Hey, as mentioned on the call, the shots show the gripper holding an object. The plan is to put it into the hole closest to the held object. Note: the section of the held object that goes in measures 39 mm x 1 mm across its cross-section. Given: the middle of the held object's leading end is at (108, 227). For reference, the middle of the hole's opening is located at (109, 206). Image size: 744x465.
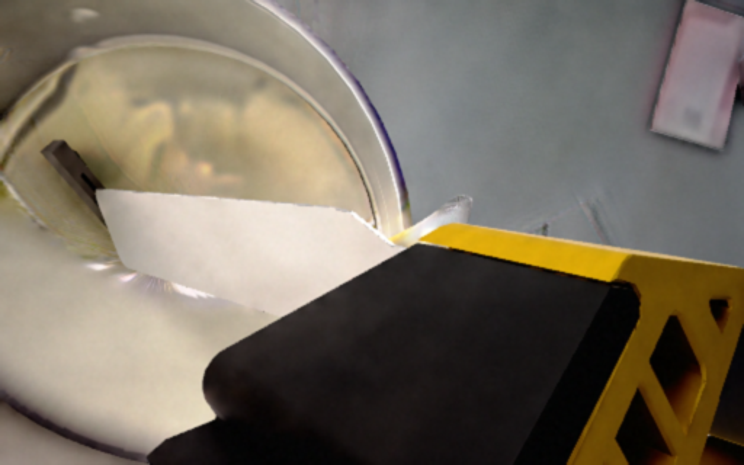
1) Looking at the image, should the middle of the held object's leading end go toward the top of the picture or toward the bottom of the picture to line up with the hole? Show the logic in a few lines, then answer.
Leading end at (108, 227), hole at (109, 206)
Gap along the axis ≈ 4.2 mm
Pushed straight in, it lands at (105, 226)
Its miss has a component of 20.7 px toward the bottom of the picture
Scale that way ≈ 2.15 px/mm
Offset = 20.7 / 2.15 = 9.6 mm
Answer: up
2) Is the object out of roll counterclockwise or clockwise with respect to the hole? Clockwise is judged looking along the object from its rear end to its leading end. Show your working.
Across its leading end, its midline runs from (95, 194) to (121, 259)
Matched to the hole, that would run from (84, 200) to (131, 253)
So it's rolled about 20° clockwise
Answer: clockwise
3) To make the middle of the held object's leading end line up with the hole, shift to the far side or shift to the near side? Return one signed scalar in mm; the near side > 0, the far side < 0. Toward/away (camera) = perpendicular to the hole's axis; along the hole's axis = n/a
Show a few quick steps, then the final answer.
Leading end at (108, 227), hole at (109, 206)
Gap along the axis ≈ 4.2 mm
Pushed straight in, it lands at (105, 226)
Its miss has a component of 1.2 px to the near side
Scale that way ≈ 2.11 px/mm
Offset = 1.2 / 2.11 = 0.6 mm
Answer: -0.6
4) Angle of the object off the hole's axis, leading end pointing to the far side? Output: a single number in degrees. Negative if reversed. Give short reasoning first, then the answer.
If it were straight, the object would be seen about 20° from end-on
It's seen about 17° from end-on
Its rear end leans 20 - 17 = 3° to the near side, so its leading end points to the far side
Answer: 3
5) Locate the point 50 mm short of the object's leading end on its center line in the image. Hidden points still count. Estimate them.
(143, 235)
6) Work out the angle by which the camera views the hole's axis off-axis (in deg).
20°
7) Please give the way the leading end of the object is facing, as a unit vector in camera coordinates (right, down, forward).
[-0.55, -0.07, 0.83]
